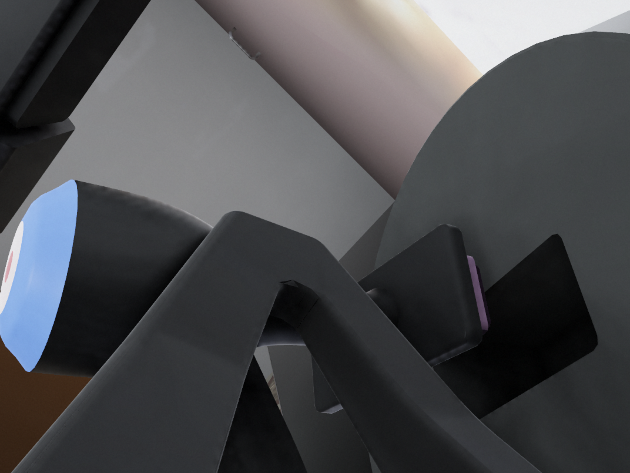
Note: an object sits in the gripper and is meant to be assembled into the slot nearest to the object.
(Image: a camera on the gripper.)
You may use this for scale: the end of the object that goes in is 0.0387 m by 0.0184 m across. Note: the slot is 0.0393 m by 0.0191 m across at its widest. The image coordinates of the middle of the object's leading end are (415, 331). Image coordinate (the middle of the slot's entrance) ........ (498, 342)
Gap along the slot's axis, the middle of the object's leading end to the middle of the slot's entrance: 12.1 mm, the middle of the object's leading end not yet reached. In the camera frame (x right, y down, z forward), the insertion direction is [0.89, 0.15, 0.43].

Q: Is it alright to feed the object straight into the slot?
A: No. Swing the object's tail end 2.9° toward the bottom of the picture and 8.9° away from the viewer, pivoting on its leading end. Roll it 4.8° anticlockwise, as seen from its tail end. Move the object 0.6 mm toward the bottom of the picture and 6.5 mm toward the viewer. Then push it straight in.
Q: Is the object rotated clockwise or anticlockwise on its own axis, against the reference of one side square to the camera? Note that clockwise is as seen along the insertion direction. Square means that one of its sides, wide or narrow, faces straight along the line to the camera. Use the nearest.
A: Anticlockwise
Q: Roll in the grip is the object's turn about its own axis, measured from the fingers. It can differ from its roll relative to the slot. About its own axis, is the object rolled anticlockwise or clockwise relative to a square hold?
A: Clockwise
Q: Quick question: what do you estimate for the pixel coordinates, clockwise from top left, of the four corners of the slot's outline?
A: (427, 340), (558, 229), (601, 346), (447, 438)
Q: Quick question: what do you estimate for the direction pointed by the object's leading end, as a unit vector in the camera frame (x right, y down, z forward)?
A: [0.81, 0.21, 0.55]
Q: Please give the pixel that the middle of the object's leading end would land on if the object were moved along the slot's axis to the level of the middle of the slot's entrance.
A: (474, 337)
